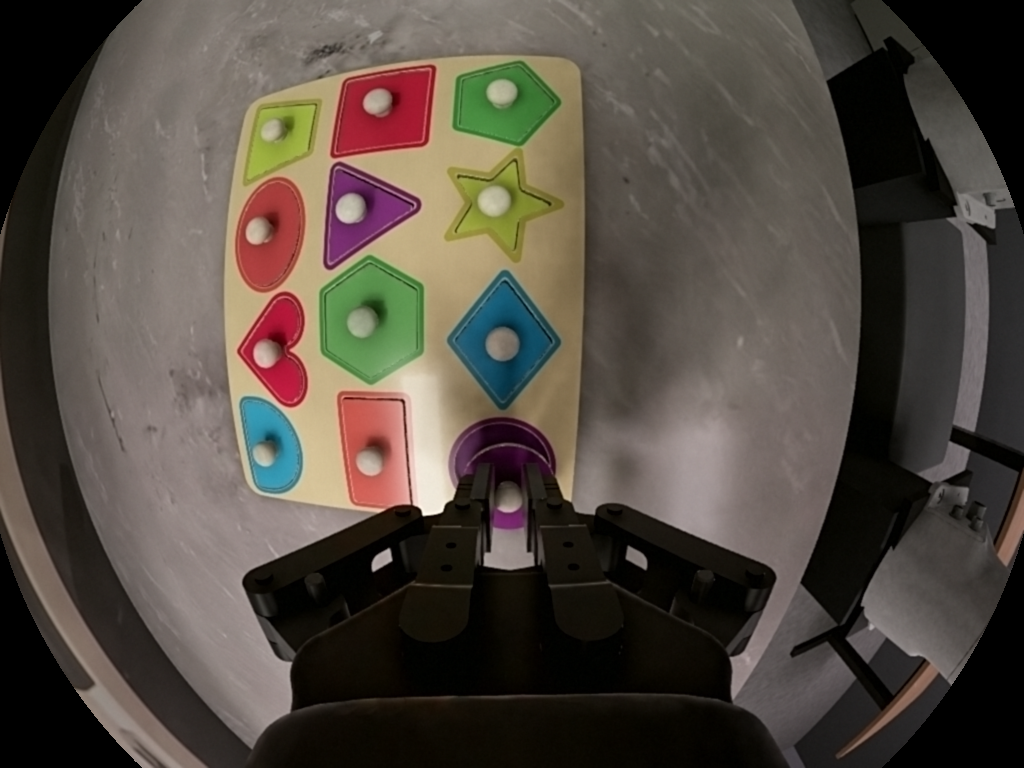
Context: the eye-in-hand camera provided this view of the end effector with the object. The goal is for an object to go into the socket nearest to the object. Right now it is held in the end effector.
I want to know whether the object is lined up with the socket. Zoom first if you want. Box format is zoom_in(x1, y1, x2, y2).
zoom_in(380, 400, 590, 610)
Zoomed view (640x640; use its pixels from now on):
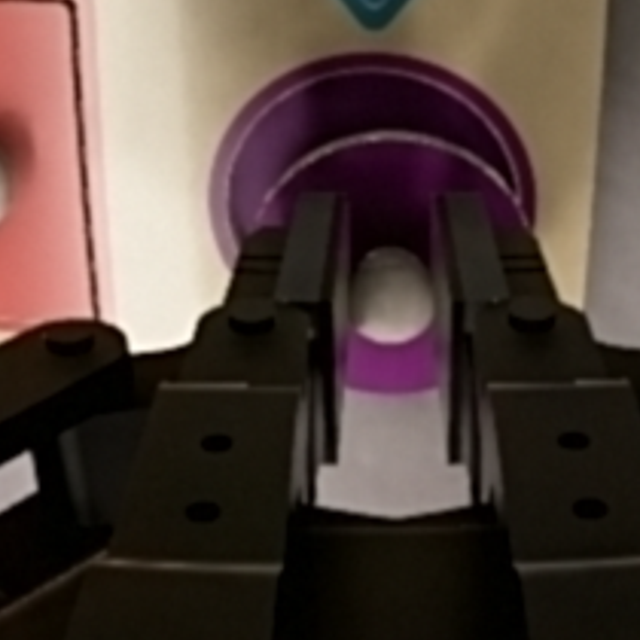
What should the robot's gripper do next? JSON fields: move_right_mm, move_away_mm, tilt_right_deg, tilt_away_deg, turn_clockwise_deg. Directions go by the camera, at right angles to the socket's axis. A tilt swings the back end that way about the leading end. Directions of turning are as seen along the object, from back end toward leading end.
{"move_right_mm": -3.2, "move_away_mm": -7.9, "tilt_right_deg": 0, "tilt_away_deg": 2, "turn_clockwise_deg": 0}
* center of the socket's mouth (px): (371, 209)
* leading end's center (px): (391, 264)
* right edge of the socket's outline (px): (518, 215)
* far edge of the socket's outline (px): (366, 334)
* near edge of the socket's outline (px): (377, 70)
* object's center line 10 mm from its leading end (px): (390, 294)
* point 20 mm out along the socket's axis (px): (367, 272)
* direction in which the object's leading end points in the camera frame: [0.00, -0.16, 0.99]
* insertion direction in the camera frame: [0.00, -0.20, 0.98]
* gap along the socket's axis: 2.2 mm
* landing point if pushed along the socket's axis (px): (391, 257)
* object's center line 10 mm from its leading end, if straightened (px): (390, 296)
